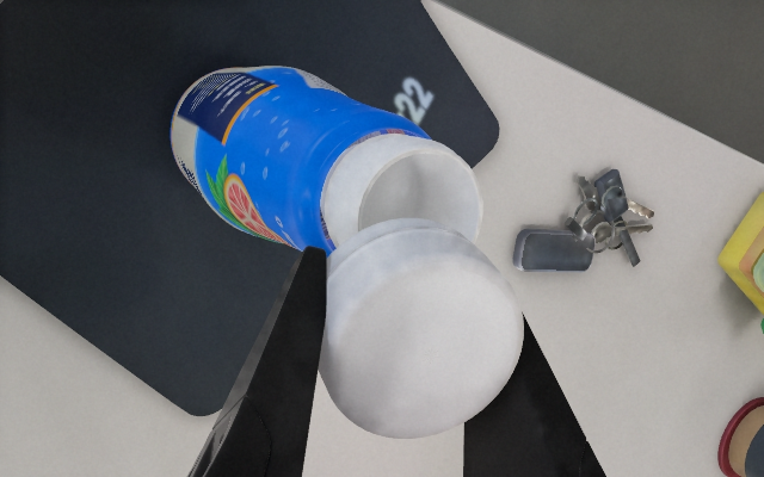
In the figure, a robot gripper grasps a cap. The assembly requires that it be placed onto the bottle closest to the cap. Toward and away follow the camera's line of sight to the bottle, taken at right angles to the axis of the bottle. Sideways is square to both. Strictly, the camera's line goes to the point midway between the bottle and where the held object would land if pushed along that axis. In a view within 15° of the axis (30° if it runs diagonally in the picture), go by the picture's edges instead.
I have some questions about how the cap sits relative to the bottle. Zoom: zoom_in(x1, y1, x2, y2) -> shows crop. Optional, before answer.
zoom_in(160, 17, 620, 477)
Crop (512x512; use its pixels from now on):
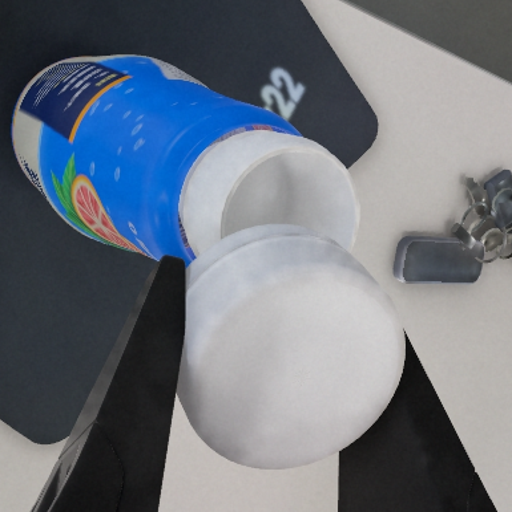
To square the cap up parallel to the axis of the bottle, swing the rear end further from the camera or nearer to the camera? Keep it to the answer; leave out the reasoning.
Further
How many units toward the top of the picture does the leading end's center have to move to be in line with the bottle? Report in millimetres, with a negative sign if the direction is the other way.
19
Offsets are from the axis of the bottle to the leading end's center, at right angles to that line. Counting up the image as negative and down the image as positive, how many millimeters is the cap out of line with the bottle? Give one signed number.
+19 mm
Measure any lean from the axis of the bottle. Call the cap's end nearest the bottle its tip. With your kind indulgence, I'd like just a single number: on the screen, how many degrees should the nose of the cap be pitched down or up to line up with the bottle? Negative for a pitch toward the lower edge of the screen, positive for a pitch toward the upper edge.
-9.9°
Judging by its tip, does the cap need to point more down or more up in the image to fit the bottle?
down
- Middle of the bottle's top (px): (291, 223)
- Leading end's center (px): (265, 321)
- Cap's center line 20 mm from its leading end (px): (301, 376)
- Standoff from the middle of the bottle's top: 7 mm
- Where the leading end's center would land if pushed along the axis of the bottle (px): (250, 309)
